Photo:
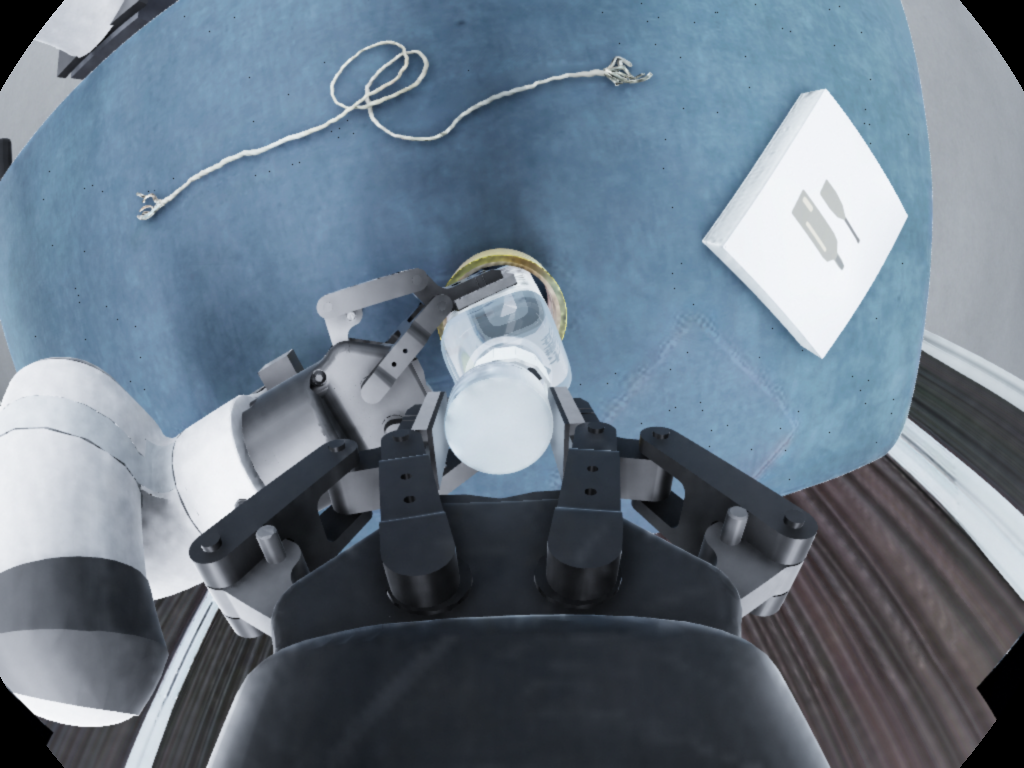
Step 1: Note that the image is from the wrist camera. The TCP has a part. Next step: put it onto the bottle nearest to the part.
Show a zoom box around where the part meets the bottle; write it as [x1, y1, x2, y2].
[390, 300, 580, 490]
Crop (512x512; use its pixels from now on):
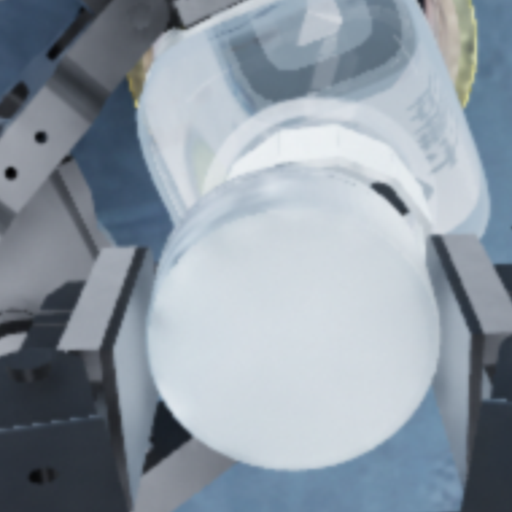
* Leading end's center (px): (291, 295)
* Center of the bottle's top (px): (322, 265)
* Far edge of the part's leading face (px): (297, 414)
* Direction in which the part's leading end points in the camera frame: [-0.04, -0.33, 0.94]
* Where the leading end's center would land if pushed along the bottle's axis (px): (291, 286)
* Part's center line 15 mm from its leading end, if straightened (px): (292, 345)
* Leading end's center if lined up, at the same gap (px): (322, 274)

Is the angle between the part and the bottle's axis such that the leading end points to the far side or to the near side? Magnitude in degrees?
Far side, 4°

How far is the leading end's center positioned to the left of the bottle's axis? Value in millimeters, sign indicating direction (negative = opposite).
4.7

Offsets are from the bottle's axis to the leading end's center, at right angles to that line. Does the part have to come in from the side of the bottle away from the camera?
Yes

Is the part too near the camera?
No
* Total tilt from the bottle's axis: 4°
